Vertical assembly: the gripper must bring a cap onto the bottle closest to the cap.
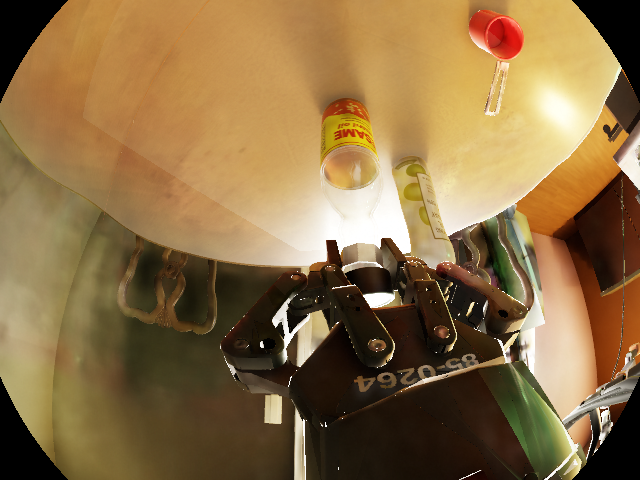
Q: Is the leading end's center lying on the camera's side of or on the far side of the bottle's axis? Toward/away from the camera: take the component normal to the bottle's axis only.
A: camera's side
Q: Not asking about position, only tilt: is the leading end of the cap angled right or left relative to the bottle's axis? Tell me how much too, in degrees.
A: left, 5°
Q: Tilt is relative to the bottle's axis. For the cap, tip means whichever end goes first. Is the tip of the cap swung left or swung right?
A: It's swung left.
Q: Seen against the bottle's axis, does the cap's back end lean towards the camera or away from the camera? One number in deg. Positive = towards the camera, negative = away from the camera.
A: 1
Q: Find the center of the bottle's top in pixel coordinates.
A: [361, 270]
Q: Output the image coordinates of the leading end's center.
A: [363, 278]
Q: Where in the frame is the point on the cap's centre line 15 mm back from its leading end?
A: [366, 299]
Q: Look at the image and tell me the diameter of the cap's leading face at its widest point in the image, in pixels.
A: 54 px
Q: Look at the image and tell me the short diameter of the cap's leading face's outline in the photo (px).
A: 20 px
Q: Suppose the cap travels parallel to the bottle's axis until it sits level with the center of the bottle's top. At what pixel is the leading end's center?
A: [362, 266]
